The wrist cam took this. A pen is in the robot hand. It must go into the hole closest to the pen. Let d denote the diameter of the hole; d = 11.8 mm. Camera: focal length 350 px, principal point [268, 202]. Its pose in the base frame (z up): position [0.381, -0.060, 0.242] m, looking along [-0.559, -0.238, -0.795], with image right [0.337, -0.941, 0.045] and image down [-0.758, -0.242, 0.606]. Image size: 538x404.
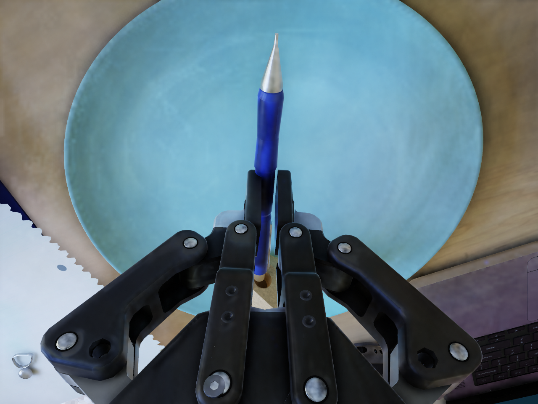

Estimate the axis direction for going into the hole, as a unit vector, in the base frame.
[-0.94, -0.06, -0.34]

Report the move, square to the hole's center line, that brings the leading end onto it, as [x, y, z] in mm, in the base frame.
[0.2, -3.0, -0.1]

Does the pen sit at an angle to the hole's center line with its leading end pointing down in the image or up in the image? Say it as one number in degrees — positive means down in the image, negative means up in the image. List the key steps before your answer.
Leading end at [259, 277]
50 mm back along its center line: [262, 222]
If it were straight, that would be at [282, 244]
The difference has a component of 22.5 px up in the image
At about 1.67 px/mm, that's 22.5 / 1.67 = 13.5 mm
Its back end leans asin(13.5 / 50) = 16° that way, so its leading end points down in the image
Final answer: 16

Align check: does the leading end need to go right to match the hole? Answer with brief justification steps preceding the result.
Leading end at [259, 277], hole at [262, 279]
Gap along the axis ≈ 1.6 mm
Pushed straight in, it lands at [258, 278]
Its miss has a component of 4.6 px left
Scale that way ≈ 1.51 px/mm
Offset = 4.6 / 1.51 = 3.0 mm
Final answer: Yes

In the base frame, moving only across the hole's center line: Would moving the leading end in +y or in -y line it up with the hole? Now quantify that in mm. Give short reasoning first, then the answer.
Move right ≈ 3.0 mm, along [0.08, -1.00, -0.05]
Move down in the image ≈ 0.1 mm, along [-0.33, -0.07, 0.94]
y: 3.0 × -1.0 + 0.1 × -0.07 = -3.0 mm
Final answer: -y, 3.0 mm

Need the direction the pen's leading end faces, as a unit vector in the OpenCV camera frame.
[-0.06, 0.75, 0.66]

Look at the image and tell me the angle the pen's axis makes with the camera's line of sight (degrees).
36°
